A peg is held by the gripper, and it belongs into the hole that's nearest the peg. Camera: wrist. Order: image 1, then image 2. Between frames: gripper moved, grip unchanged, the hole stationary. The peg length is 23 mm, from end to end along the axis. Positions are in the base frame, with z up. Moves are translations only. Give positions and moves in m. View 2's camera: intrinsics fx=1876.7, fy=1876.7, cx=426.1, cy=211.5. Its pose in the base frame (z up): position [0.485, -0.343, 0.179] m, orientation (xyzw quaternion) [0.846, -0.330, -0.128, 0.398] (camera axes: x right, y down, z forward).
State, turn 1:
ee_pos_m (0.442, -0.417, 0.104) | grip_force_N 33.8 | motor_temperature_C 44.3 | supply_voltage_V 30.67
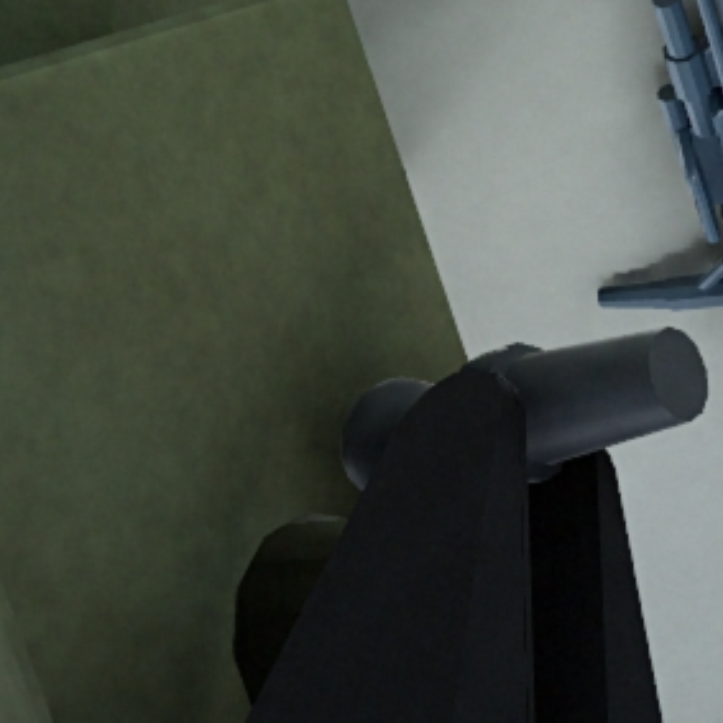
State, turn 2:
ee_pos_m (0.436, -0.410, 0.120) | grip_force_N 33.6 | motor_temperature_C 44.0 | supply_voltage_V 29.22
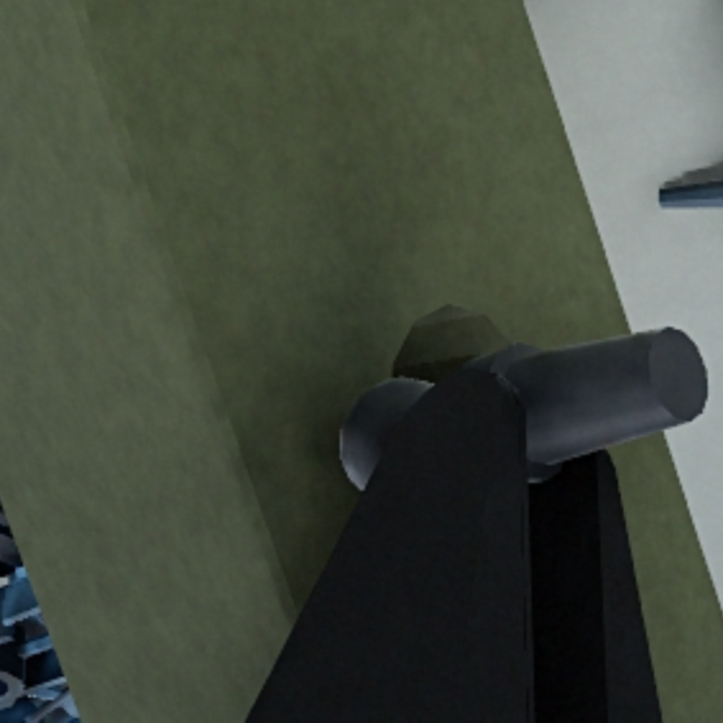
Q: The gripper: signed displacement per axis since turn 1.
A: (-0.006, 0.007, 0.016)
